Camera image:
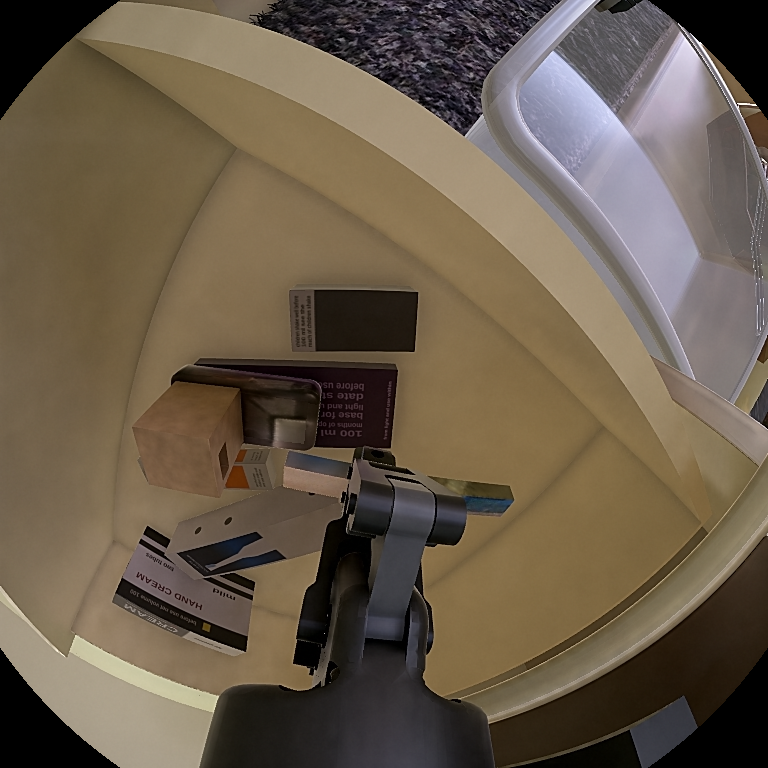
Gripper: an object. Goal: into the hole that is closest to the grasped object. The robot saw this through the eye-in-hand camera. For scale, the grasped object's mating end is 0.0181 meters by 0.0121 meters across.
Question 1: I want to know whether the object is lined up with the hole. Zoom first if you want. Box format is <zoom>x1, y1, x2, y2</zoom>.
<zoom>180, 370, 410, 600</zoom>
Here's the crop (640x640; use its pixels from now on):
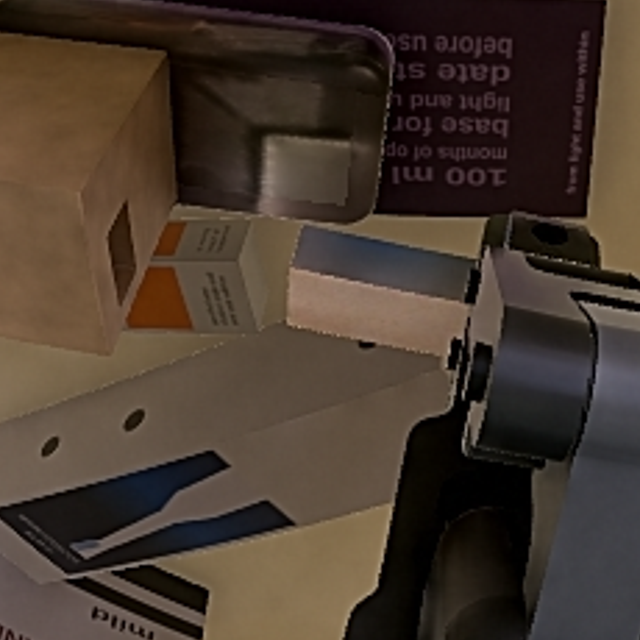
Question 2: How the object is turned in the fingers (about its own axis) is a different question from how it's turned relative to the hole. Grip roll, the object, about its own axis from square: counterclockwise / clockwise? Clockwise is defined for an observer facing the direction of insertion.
Counterclockwise
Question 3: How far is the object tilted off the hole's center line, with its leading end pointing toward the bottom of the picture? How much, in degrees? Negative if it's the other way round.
-7
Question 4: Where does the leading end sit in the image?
(293, 274)
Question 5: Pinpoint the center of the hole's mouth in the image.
(122, 253)
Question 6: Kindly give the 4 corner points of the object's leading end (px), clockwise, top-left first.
(302, 221), (298, 281), (285, 325), (288, 267)
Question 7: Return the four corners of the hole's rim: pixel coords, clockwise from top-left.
(126, 197), (136, 269), (119, 309), (106, 236)
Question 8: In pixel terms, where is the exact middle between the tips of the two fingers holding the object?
(524, 307)
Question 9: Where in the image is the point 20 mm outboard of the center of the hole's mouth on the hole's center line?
(217, 266)
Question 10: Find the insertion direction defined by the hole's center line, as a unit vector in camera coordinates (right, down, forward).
[-0.98, -0.09, -0.16]
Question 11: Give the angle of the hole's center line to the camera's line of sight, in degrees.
72
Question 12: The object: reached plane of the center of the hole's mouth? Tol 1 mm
No
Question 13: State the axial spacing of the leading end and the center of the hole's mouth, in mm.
36
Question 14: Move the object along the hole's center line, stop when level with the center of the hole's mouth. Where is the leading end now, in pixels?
(122, 253)
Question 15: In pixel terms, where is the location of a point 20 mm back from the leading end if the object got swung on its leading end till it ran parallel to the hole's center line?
(395, 283)
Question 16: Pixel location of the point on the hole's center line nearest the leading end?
(294, 274)
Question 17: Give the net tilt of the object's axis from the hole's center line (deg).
7
